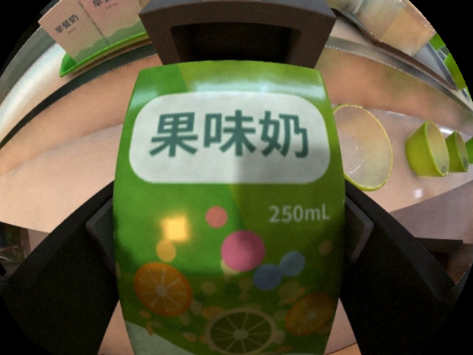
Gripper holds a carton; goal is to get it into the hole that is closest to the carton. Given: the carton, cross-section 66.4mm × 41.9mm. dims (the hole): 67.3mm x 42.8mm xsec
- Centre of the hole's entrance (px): x=235, y=52
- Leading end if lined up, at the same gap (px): x=228, y=102
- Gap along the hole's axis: 36.5 mm

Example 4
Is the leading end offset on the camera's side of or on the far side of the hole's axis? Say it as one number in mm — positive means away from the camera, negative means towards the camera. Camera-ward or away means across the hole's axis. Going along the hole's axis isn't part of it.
-6.3
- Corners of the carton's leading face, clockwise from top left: x=139, y=67, x=321, y=68, x=289, y=120, x=170, y=119

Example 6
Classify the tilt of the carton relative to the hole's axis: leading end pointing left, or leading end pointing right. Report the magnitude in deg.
5° left

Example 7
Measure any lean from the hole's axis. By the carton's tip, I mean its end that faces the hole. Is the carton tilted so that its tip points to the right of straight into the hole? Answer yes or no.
no

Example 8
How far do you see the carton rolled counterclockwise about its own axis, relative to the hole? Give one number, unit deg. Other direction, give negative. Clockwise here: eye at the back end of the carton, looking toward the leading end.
-3

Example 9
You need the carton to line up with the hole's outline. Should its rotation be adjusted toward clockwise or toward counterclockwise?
It should be adjusted toward counterclockwise.
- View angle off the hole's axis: 39°
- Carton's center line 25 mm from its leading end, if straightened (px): x=223, y=147
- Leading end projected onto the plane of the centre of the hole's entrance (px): x=236, y=44
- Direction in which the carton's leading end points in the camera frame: [0.01, -0.99, 0.15]
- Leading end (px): x=229, y=93
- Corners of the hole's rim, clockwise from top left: x=168, y=27, x=303, y=30, x=286, y=82, x=186, y=77
